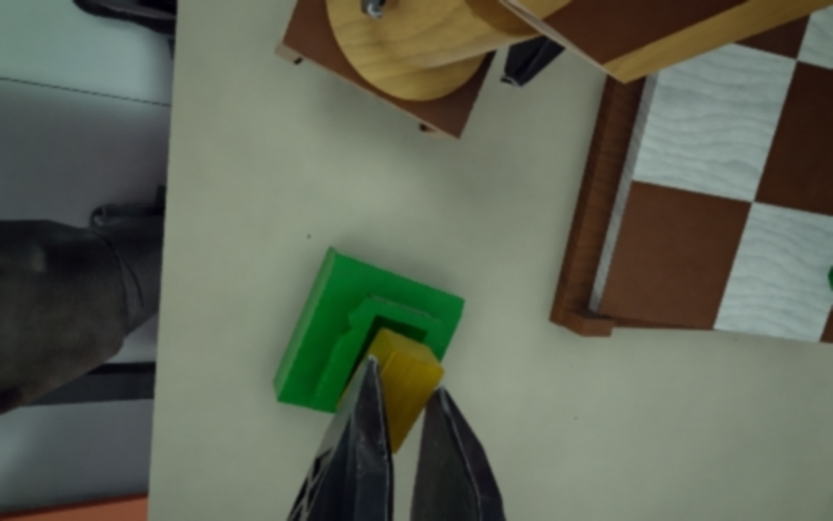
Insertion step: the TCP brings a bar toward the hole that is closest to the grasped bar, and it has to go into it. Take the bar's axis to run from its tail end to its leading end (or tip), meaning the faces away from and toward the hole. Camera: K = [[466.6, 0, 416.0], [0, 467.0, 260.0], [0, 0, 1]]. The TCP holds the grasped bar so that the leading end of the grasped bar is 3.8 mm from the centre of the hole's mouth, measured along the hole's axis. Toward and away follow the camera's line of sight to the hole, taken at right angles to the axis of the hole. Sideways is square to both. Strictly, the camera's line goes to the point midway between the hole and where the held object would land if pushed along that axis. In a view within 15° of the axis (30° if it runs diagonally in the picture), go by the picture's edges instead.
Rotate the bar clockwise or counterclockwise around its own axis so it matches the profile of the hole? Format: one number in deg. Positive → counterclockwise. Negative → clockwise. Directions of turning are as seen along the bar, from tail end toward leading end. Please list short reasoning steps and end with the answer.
Across its leading end, its midline runs from [359, 415] to [405, 336]
Matched to the hole, that would run from [363, 416] to [402, 334]
So it's rolled about 5° clockwise
So: +5
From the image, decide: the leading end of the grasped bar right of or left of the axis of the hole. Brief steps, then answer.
Leading end at [382, 376], hole at [383, 366]
Gap along the axis ≈ 3.8 mm
Pushed straight in, it lands at [378, 370]
Its miss has a component of 6.3 px left
Scale that way ≈ 3.61 px/mm
Offset = 6.3 / 3.61 = 1.7 mm
So: Left
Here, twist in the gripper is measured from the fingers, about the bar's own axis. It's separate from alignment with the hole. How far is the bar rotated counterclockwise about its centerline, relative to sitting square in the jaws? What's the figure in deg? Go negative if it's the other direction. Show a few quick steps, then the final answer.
Across its leading end, its midline runs from [359, 415] to [405, 336]
Square in the fingers, that would run from [365, 416] to [400, 334]
So it's rolled about 8° clockwise
So: -8
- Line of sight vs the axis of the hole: 33°
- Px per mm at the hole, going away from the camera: 3.0
